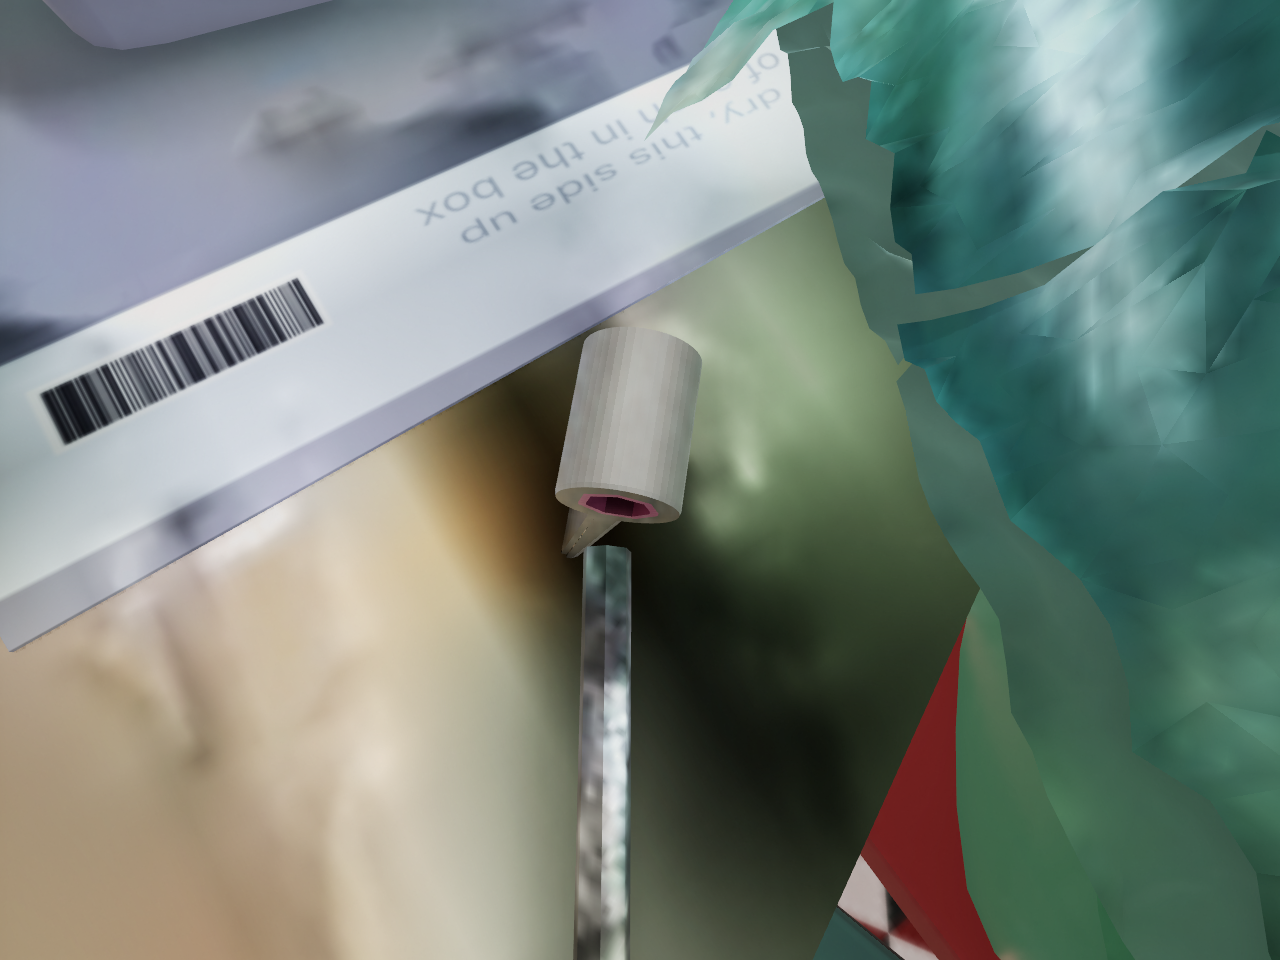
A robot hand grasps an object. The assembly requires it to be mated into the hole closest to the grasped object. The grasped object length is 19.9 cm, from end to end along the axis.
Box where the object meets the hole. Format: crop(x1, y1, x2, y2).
crop(360, 440, 700, 780)
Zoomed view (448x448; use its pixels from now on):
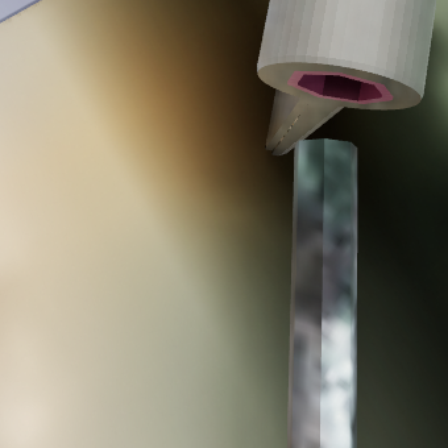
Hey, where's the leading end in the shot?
[325, 144]
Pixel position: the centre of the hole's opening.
[339, 87]
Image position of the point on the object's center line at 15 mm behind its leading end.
[323, 297]
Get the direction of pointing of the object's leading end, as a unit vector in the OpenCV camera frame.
[0.01, -0.96, 0.27]
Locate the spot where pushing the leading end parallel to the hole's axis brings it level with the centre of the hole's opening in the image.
[333, 97]
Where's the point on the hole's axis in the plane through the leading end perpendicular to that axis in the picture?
[331, 137]
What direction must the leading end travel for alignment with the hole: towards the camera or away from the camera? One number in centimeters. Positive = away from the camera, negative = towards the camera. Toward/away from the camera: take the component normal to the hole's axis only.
-0.43
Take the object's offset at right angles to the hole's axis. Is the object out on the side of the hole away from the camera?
Yes
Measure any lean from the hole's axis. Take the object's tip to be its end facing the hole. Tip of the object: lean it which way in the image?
Right
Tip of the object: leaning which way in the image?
Left
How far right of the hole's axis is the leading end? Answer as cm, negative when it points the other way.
-0.04
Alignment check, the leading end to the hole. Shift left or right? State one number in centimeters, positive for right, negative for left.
0.04
